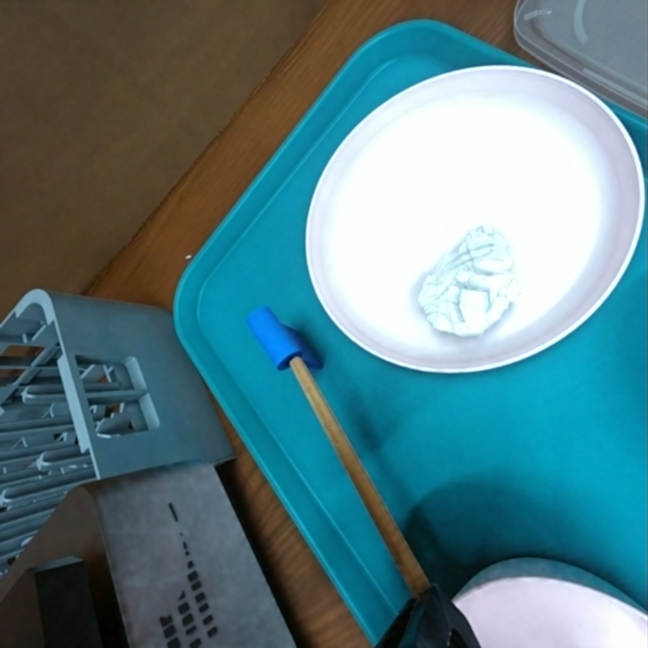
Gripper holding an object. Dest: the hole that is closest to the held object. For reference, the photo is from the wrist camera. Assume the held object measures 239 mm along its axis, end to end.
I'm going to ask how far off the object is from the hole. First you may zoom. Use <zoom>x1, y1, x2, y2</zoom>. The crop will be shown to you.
<zoom>250, 320, 350, 420</zoom>
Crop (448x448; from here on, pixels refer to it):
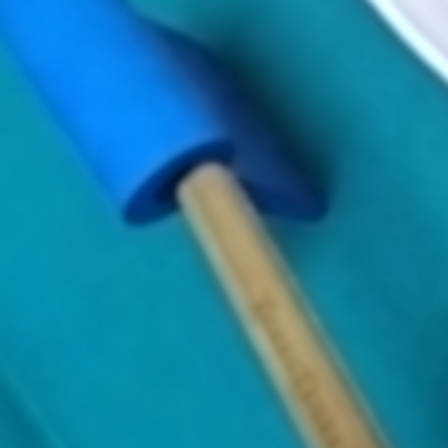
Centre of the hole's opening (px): [179, 183]
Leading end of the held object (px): [203, 181]
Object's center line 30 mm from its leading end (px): [301, 360]
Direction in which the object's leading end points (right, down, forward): [-0.43, -0.62, 0.65]
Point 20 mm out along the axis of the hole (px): [265, 303]
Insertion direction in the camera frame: [-0.58, -0.72, 0.39]
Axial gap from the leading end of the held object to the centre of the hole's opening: 3 mm
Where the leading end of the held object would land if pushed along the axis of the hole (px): [188, 161]
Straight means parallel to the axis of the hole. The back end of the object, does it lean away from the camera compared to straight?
No
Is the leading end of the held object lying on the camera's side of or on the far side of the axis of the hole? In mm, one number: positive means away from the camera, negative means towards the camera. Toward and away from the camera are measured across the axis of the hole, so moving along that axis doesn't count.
-4
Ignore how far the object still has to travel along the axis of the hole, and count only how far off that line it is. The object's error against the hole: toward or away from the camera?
Toward
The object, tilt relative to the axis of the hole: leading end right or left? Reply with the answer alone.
Right
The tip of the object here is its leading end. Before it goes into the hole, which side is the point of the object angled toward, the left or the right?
It's angled toward the right.
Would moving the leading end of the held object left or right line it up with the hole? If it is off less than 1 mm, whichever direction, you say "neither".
Left
